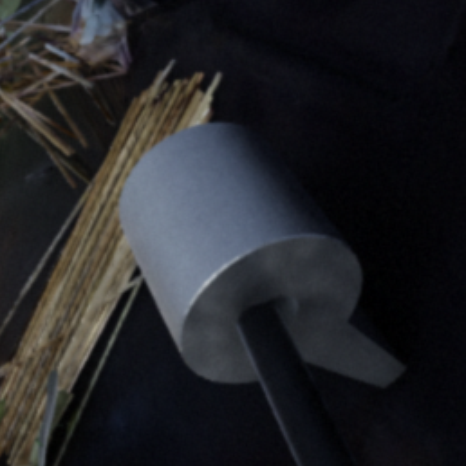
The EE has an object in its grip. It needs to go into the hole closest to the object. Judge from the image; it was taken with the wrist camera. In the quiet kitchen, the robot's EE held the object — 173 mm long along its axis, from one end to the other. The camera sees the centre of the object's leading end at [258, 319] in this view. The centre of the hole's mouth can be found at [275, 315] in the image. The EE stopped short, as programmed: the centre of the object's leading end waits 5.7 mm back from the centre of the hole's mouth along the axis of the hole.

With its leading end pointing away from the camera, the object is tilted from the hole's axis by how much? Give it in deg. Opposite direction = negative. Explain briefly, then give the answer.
If it were straight, the object would be seen about 52° from end-on
It's seen about 50° from end-on
Its tail end leans 52 - 50 = 2° nearer to the camera, so its leading end points further from the camera
Answer: 2
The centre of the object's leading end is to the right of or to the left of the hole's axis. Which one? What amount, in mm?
left, 4.6 mm
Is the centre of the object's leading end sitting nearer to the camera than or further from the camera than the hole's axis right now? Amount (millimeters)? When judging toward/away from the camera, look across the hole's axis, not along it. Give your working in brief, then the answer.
Leading end at [258, 319], hole at [275, 315]
Gap along the axis ≈ 5.7 mm
Pushed straight in, it lands at [249, 305]
Its miss has a component of 21.3 px nearer to the camera
Scale that way ≈ 2.24 px/mm
Offset = 21.3 / 2.24 = 9.5 mm
Answer: nearer, 9.5 mm
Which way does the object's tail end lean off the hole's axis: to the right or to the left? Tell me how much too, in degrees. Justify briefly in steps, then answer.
Leading end at [258, 319]
30 mm back along its center line: [297, 405]
If it were straight, that would be at [309, 402]
The difference has a component of 11.1 px to the left
At about 4.13 px/mm, that's 11.1 / 4.13 = 2.7 mm
Its tail end leans asin(2.7 / 30) = 5° that way, so its leading end points to the right
Answer: left, 5°
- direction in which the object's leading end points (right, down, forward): [-0.36, -0.52, 0.77]
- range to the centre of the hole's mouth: 22.2 cm
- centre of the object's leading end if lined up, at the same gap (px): [283, 329]
